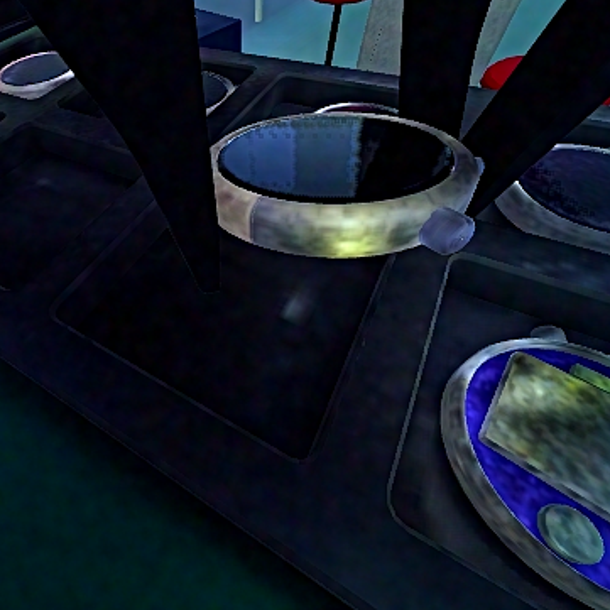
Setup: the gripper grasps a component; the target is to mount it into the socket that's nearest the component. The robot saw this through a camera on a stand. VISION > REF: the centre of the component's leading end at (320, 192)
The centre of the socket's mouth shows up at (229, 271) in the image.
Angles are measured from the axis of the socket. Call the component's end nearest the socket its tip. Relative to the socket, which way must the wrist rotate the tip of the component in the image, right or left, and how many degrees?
Left, 3 degrees

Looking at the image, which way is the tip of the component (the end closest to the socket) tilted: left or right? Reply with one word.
right

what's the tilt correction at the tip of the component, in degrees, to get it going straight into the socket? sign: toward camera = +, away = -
-12°

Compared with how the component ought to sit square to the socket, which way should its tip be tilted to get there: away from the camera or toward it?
Away from the camera

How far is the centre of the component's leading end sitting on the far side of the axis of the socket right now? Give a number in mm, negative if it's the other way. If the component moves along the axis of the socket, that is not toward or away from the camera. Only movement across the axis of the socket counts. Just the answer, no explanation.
3.3
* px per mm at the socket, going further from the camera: 3.2
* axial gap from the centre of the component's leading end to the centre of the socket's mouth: 22.1 mm
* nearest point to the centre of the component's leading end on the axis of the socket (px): (225, 199)
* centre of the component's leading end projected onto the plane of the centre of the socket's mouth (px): (304, 267)
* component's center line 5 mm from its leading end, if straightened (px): (326, 169)
